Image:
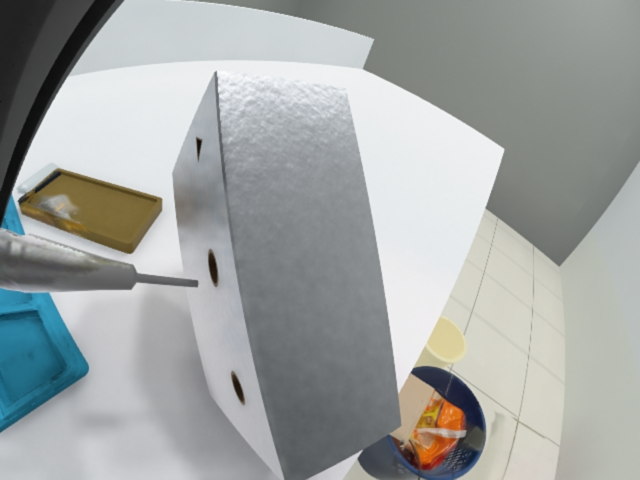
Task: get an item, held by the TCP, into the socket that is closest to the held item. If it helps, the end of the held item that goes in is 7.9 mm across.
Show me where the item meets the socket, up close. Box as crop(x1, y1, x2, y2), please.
crop(90, 190, 260, 360)
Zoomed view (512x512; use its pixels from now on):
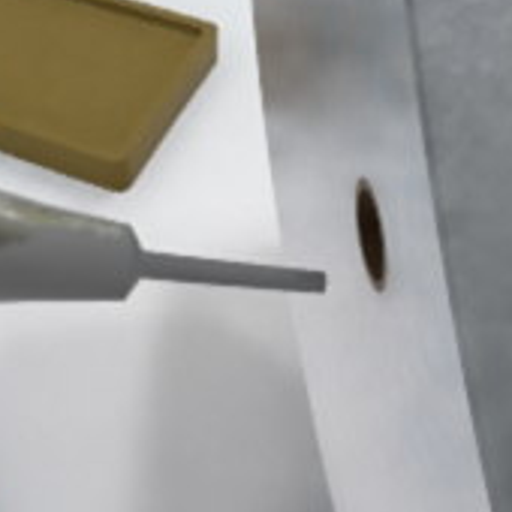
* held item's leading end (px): (323, 282)
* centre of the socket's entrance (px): (370, 235)
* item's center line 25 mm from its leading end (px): (45, 252)
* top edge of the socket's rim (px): (362, 187)
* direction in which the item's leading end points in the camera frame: [0.77, 0.14, 0.63]
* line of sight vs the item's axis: 72 degrees
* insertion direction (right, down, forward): [0.83, -0.12, 0.55]
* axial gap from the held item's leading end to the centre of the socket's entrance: 4.9 mm
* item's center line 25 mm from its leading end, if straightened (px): (50, 326)
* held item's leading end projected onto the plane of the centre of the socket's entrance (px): (375, 273)
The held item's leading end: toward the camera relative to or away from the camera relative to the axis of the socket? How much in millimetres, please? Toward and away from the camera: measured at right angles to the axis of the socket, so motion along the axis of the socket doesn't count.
away, 0.7 mm
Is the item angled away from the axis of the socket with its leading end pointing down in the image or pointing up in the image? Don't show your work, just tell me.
down
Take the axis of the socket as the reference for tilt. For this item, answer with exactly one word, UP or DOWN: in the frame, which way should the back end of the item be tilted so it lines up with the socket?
DOWN
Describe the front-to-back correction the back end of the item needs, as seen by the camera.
Leaning away from the camera
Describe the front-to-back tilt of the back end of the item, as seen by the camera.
Leaning toward the camera
